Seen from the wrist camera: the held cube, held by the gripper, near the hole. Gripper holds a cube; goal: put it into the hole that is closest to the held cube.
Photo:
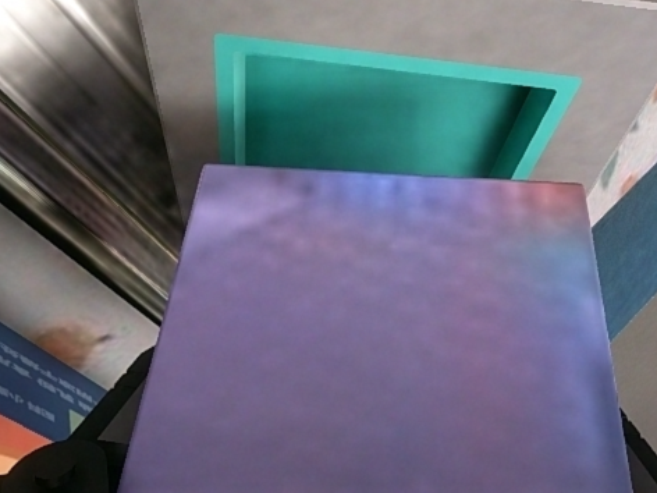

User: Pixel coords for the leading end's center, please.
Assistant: [377, 245]

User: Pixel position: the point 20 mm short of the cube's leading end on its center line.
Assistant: [373, 333]

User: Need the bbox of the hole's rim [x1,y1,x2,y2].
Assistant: [217, 48, 557, 263]

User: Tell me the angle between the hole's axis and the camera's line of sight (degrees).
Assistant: 49

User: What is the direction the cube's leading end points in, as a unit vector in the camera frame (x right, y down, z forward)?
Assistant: [0.06, -0.85, 0.52]

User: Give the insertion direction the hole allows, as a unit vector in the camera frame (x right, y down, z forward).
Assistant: [0.06, -0.73, 0.68]

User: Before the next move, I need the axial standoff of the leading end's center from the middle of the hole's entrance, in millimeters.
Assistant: 21.3

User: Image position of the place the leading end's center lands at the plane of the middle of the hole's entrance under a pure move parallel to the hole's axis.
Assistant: [381, 176]

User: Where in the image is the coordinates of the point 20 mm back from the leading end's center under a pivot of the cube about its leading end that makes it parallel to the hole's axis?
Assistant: [373, 327]

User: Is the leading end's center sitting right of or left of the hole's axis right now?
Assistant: right

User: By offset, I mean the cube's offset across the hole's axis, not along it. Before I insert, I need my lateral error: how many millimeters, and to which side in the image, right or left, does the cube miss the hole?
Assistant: 2.8 mm, right

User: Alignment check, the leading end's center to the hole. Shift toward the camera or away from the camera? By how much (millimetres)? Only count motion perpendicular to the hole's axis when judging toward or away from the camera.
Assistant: 0.3 mm away

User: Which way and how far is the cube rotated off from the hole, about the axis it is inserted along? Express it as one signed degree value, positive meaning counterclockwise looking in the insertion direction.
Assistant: +5°

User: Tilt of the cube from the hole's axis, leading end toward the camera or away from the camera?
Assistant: toward

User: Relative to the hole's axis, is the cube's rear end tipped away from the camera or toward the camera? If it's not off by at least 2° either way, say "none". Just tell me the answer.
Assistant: away
